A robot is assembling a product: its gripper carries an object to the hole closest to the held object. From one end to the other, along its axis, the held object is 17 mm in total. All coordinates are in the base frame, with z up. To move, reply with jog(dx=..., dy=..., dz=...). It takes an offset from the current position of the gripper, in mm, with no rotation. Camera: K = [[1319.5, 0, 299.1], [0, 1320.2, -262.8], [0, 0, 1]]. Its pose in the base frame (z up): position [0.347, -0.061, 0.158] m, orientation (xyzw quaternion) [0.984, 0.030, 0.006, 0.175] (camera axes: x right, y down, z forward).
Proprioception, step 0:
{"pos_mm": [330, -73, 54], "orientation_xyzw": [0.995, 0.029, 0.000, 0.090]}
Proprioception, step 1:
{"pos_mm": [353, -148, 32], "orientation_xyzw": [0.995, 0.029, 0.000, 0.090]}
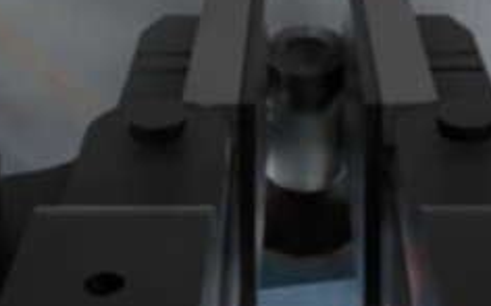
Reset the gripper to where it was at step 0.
jog(dx=-23, dy=75, dz=22)

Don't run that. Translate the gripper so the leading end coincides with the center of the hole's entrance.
jog(dx=0, dy=-2, dz=5)
